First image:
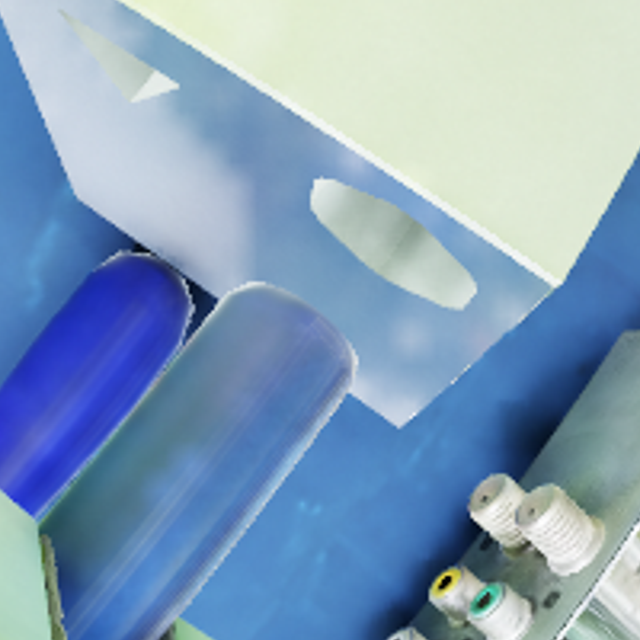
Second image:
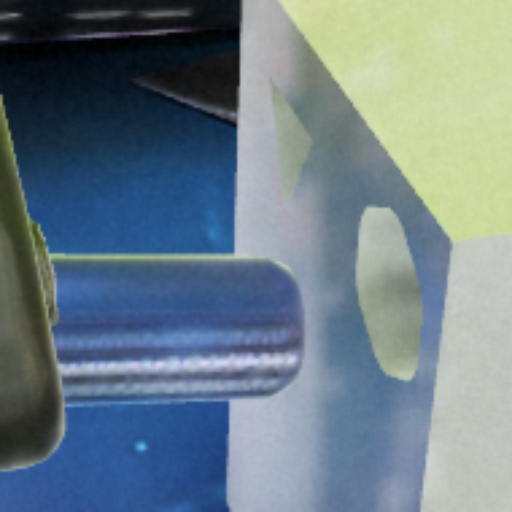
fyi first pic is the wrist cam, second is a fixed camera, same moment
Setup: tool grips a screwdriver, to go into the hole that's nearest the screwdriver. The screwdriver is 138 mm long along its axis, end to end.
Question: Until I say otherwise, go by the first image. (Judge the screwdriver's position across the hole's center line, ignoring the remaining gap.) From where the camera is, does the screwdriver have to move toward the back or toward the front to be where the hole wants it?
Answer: front
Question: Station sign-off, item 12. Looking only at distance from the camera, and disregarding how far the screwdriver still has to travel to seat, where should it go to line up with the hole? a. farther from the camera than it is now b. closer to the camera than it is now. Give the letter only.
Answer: b
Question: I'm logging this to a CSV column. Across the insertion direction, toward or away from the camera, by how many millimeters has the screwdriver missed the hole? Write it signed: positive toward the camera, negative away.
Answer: -5
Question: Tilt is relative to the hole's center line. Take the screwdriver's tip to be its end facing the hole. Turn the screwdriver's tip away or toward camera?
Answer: toward
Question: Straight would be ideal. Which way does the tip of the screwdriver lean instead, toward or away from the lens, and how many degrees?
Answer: Away from the lens, 8°
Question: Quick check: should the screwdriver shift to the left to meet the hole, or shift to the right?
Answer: It should shift to the right.
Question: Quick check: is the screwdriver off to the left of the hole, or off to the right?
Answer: It's off to the left.
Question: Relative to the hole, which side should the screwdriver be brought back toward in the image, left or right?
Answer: Right
